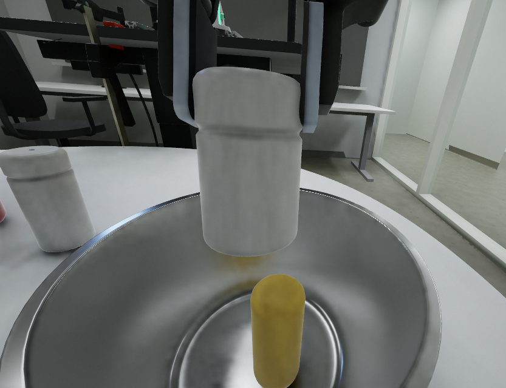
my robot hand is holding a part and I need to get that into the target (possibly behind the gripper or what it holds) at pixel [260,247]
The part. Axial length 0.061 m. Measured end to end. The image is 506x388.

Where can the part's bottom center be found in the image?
[252, 235]
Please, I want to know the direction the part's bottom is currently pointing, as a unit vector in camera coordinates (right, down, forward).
[-0.06, 0.96, 0.28]
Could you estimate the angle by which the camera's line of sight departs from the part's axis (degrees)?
63.4 degrees
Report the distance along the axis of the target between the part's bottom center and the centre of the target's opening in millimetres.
11.6 mm
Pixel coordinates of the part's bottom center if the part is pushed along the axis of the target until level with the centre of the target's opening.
[253, 257]
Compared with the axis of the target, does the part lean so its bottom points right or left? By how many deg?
Left, 1.1 degrees
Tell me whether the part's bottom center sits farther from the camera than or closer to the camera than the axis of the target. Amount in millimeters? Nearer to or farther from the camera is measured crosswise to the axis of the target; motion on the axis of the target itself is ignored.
Closer, 6.4 mm
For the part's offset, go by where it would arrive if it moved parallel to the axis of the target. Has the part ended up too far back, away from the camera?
No
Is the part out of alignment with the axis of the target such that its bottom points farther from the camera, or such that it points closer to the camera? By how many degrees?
Closer, 7.8 degrees
